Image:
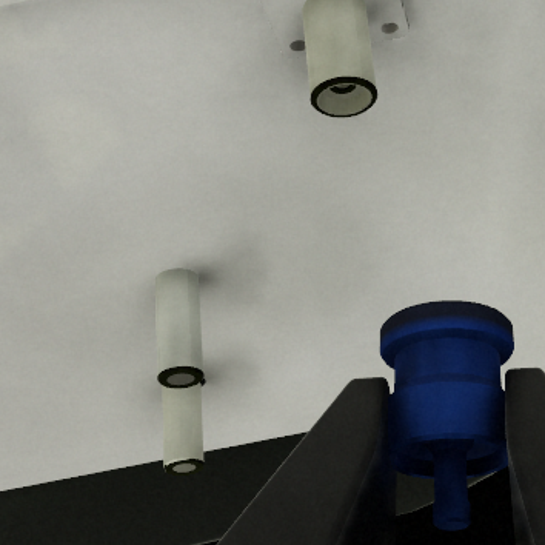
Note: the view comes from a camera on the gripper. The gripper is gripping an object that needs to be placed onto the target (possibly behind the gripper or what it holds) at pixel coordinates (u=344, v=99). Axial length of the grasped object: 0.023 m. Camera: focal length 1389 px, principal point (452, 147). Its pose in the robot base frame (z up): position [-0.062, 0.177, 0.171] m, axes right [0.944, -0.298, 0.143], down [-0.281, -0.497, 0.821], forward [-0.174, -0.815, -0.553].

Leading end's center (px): (446, 326)
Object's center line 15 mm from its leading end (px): (449, 455)
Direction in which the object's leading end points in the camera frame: [-0.02, -0.84, 0.54]
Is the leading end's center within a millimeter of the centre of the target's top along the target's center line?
No
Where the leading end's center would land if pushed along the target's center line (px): (406, 73)
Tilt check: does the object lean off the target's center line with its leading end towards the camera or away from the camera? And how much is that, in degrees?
1 degree towards
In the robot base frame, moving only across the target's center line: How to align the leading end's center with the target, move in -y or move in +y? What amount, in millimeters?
1 mm -y
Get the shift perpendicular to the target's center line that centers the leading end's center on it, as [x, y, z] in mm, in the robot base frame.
[-8.9, -1.4, 0.0]
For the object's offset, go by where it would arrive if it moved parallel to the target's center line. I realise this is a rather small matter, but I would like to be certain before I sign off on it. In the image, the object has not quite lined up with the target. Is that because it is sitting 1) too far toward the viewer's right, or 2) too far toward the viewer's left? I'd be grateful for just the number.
1
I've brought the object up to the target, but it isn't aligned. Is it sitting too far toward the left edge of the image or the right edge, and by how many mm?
The right edge, 8 mm
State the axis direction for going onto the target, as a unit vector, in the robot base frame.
[0.00, 0.00, -1.00]
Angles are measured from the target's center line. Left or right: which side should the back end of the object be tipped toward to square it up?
Right
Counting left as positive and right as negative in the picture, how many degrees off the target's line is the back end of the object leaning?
7°
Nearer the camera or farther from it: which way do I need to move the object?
Farther from it.
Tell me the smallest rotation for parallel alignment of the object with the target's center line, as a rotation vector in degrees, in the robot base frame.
[1, 7, 0]
